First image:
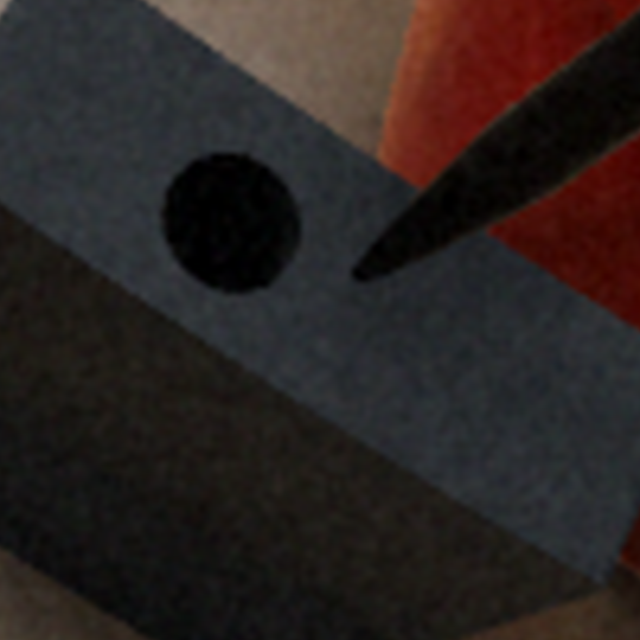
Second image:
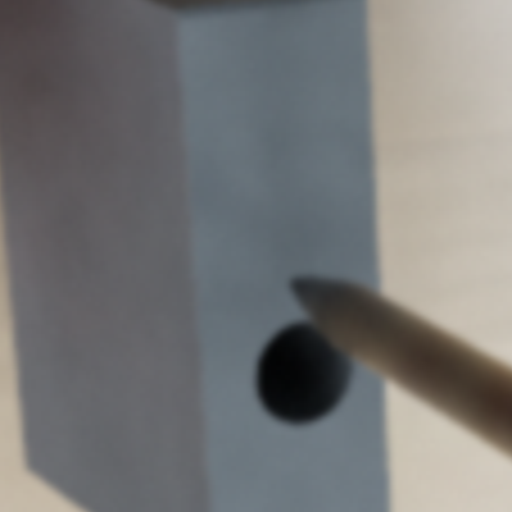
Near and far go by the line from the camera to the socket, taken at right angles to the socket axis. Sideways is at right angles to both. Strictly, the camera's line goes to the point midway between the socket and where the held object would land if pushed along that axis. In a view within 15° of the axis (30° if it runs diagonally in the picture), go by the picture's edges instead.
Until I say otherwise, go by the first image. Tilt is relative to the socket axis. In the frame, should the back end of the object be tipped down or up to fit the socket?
down
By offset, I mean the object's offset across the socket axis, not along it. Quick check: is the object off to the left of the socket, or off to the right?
It's off to the right.
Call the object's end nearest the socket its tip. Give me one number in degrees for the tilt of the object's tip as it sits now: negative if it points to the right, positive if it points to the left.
+12°
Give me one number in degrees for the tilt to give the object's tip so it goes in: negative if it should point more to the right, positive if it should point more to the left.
-12°
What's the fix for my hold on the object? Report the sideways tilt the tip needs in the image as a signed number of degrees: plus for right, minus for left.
12°
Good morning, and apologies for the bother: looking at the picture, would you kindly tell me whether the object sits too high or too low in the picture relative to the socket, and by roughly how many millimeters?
Too low, by 2.3 mm
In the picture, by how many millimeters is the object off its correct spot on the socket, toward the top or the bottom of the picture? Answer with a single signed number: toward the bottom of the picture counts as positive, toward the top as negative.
+2.3 mm
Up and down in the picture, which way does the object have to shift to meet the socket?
Up
